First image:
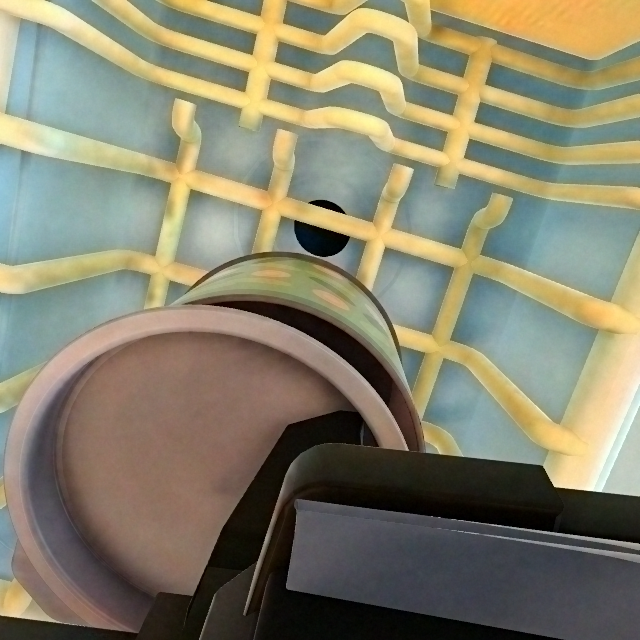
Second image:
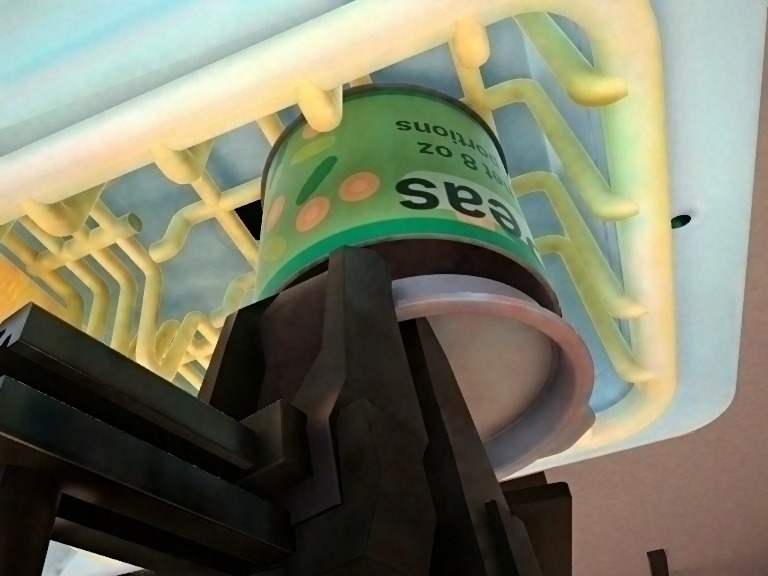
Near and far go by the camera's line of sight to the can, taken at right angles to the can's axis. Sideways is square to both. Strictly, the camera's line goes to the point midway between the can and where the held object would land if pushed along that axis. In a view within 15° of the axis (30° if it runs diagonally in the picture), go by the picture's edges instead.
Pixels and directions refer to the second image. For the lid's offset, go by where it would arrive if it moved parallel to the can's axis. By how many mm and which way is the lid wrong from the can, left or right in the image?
1.5 mm right
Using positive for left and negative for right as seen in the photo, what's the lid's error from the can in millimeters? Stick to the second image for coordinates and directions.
-1.5 mm
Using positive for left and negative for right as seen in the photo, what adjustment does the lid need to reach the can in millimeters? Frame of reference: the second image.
+1.5 mm
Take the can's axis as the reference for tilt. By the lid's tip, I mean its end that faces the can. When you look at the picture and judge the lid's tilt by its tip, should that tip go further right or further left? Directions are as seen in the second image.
The tip should go further right.
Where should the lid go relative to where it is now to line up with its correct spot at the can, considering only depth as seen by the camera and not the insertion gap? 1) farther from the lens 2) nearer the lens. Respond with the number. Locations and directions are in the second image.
2
